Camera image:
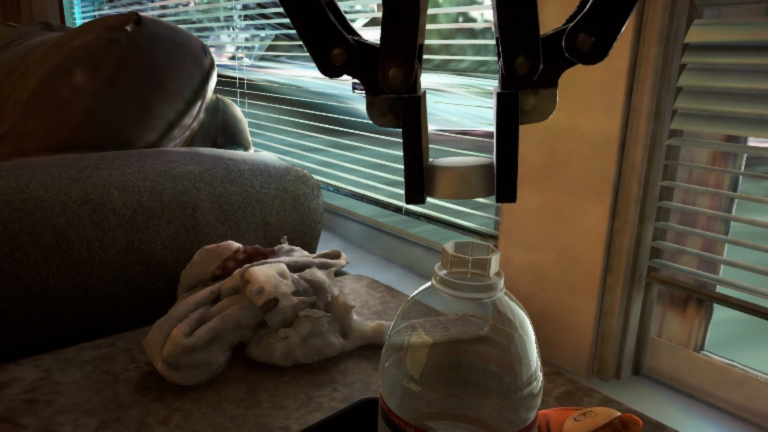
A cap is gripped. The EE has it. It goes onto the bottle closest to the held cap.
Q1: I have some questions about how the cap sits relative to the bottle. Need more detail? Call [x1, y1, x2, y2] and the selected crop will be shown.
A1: [390, 110, 560, 280]
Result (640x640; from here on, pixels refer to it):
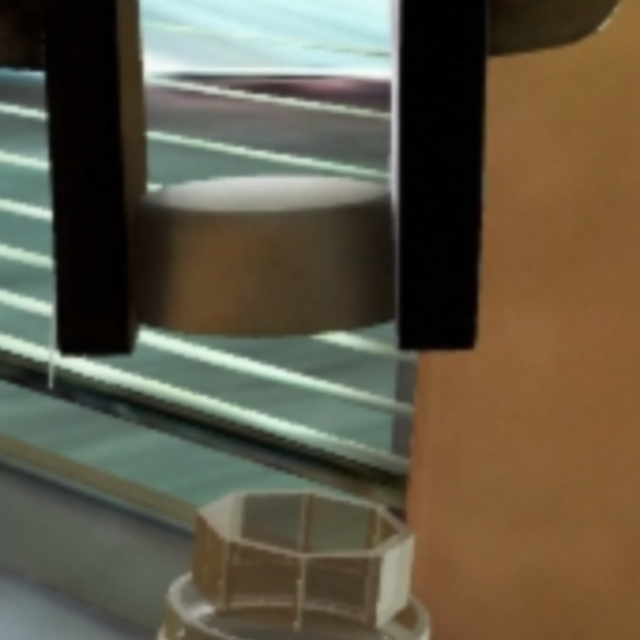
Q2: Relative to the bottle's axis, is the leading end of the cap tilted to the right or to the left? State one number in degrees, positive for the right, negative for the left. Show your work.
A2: Leading end at (268, 308)
10 mm back along its center line: (266, 203)
If it were straight, that would be at (277, 203)
The difference has a component of 10.2 px to the left
At about 10.86 px/mm, that's 10.2 / 10.86 = 0.9 mm
Its top leans asin(0.9 / 10) = 5° that way, so its leading end points to the right
So: 5
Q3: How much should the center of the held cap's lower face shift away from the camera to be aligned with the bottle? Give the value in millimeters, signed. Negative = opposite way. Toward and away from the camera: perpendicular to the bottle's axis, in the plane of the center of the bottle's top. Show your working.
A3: Leading end at (268, 308), bottle at (305, 521)
Gap along the axis ≈ 23.4 mm
Pushed straight on, it lands at (249, 542)
Its miss has a component of 25.6 px nearer to the camera
Scale that way ≈ 3.33 px/mm
Offset = 25.6 / 3.33 = 7.7 mm
So: 7.7
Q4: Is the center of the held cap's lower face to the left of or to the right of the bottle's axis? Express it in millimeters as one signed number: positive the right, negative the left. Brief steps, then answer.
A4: Leading end at (268, 308), bottle at (305, 521)
Gap along the axis ≈ 23.4 mm
Pushed straight on, it lands at (249, 542)
Its miss has a component of 54.1 px to the left
Scale that way ≈ 10.24 px/mm
Offset = 54.1 / 10.24 = 5.3 mm
So: -5.3
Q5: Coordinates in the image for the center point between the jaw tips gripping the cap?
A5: (268, 325)
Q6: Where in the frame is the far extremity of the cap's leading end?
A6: (272, 282)
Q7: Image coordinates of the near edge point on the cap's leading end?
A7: (263, 338)
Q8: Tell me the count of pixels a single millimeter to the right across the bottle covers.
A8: 10.1
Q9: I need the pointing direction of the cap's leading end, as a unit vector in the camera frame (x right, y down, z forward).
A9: [0.05, 0.97, 0.23]
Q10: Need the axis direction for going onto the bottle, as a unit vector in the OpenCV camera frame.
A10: [-0.04, 0.96, 0.28]
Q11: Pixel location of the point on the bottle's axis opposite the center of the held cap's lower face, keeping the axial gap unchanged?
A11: (325, 294)
